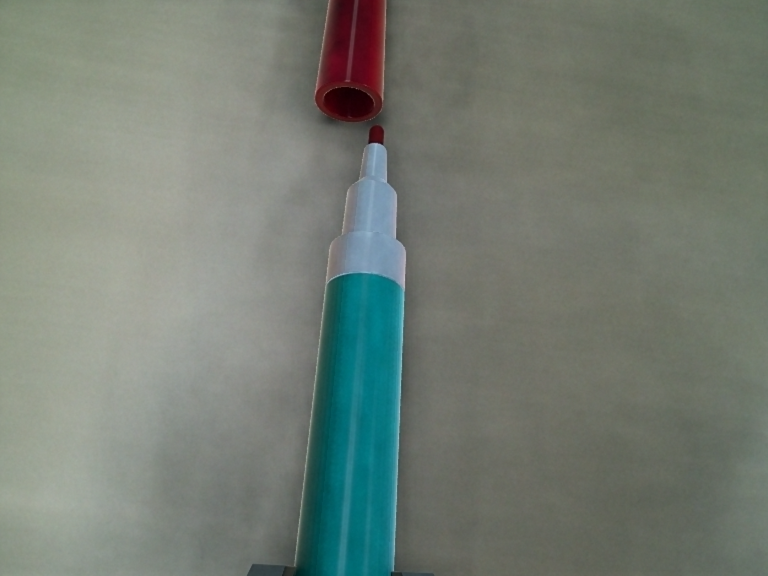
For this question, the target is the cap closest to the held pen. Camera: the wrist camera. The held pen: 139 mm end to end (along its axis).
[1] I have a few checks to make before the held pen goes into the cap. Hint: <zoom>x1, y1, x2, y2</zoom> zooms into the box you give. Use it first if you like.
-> <zoom>240, 0, 500, 260</zoom>
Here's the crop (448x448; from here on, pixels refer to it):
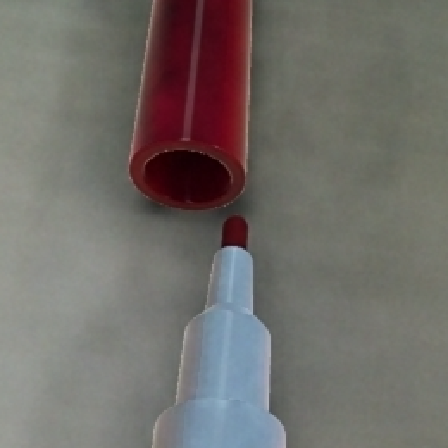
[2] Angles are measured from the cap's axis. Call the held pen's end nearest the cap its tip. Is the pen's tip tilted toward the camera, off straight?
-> No.
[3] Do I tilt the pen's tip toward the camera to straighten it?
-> Yes.
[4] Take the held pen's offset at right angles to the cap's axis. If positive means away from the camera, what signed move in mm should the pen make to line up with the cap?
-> +3.1 mm
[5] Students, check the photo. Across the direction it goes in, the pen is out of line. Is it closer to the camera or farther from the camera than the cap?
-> Closer
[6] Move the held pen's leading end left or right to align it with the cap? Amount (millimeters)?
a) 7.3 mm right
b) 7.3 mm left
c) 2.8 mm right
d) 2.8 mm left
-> b
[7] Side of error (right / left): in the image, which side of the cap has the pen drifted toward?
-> Right
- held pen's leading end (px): (236, 219)
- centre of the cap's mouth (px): (187, 178)
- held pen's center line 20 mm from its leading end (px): (227, 337)
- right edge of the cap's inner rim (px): (230, 183)
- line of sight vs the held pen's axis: 47°
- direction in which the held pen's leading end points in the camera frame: [0.05, -0.89, 0.46]
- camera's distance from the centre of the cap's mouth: 14.6 cm
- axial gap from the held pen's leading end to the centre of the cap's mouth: 7.8 mm
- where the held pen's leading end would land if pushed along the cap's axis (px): (239, 170)
